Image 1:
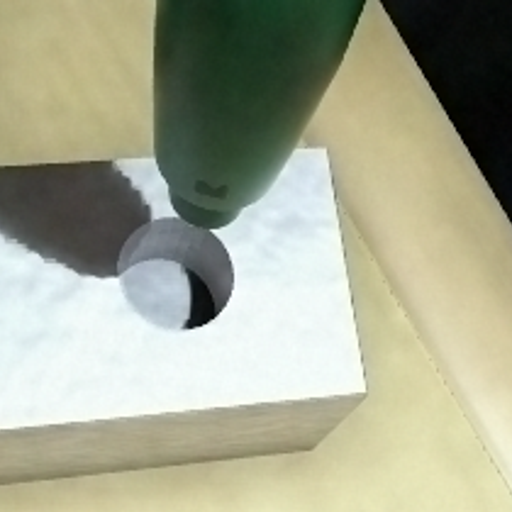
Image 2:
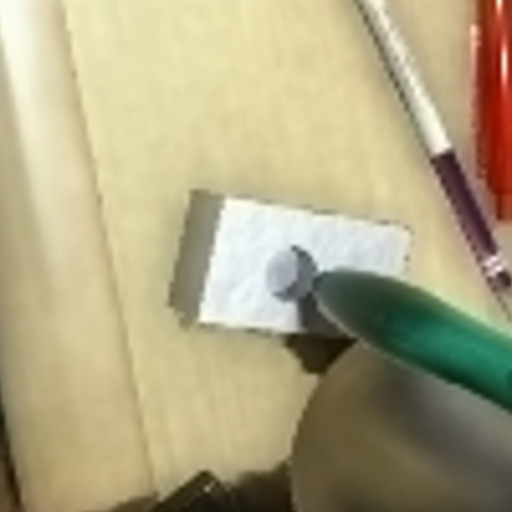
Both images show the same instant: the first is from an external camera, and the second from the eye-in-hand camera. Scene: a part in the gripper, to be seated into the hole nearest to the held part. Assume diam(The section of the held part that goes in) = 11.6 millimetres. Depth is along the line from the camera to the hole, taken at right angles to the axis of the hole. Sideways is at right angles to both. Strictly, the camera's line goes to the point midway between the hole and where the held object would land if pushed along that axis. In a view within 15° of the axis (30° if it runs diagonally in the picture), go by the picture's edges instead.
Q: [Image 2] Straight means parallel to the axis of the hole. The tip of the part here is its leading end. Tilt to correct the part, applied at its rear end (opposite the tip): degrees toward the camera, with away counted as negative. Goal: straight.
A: 2.1°

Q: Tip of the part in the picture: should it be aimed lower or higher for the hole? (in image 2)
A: lower

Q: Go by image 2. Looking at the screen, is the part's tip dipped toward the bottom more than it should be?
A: No
